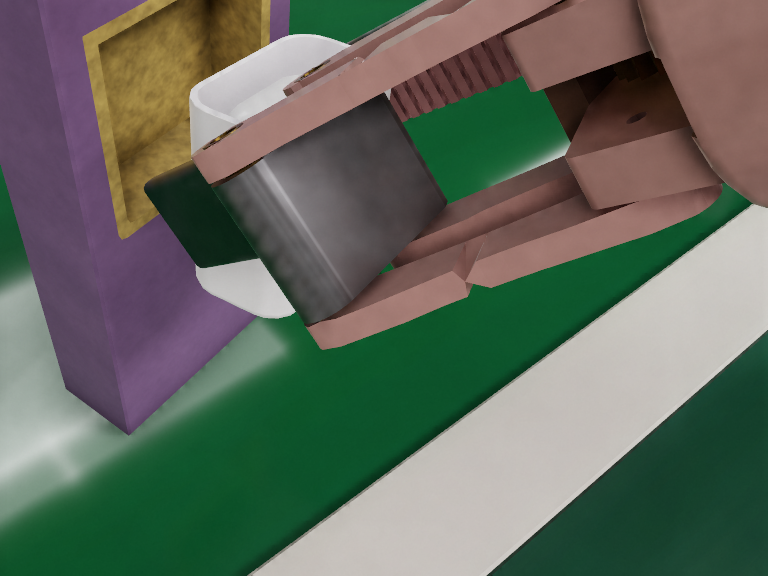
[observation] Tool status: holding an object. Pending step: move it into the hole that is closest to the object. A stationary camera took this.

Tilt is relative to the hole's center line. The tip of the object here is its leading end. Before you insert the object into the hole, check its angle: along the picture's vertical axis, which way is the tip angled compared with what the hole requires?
Down
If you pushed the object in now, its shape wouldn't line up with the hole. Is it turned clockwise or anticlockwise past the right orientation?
It's turned clockwise past it.
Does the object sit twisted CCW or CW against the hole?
It sits twisted 9° CW.
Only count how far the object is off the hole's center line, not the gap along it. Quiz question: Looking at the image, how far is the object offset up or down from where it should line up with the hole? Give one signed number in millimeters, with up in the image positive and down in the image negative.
-6.7 mm
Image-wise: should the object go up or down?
Up
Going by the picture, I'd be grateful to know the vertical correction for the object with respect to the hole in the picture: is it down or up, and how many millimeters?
Up, 6.7 mm
